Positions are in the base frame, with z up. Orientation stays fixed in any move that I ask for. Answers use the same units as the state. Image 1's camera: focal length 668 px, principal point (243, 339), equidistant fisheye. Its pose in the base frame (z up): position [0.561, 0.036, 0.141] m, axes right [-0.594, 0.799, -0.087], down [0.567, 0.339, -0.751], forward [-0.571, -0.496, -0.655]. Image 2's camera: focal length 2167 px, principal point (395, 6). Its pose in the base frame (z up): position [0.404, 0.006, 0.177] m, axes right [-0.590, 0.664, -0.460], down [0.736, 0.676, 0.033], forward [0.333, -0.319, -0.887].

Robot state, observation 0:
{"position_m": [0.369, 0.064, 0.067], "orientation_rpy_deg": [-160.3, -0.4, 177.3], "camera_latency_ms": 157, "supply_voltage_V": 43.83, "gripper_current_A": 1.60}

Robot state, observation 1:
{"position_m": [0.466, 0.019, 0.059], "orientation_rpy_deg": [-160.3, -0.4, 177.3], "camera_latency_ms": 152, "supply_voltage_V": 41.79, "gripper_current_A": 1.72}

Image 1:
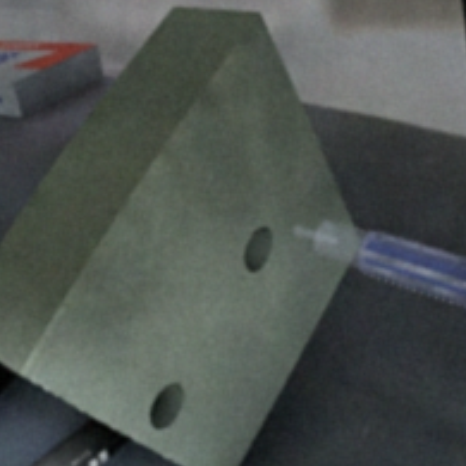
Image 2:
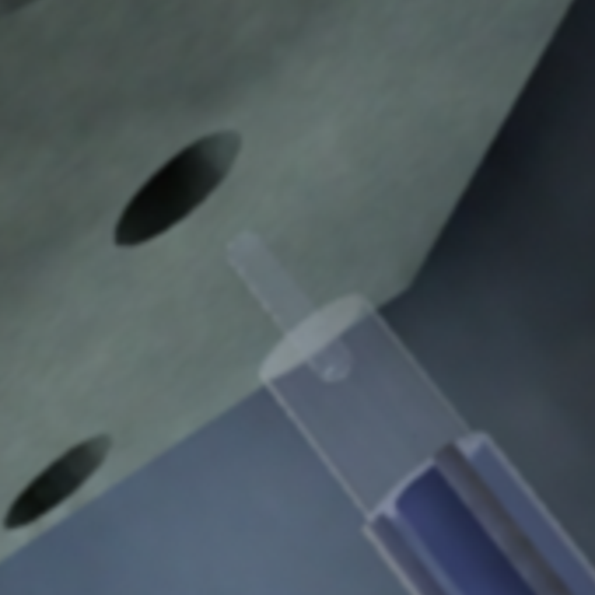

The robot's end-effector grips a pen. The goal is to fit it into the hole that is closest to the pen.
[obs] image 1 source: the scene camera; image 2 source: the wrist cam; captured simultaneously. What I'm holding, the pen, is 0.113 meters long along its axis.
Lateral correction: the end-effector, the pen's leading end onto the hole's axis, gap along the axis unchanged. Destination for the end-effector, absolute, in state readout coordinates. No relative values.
[0.470, 0.019, 0.054]
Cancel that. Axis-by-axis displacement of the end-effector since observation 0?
[0.097, -0.045, -0.008]
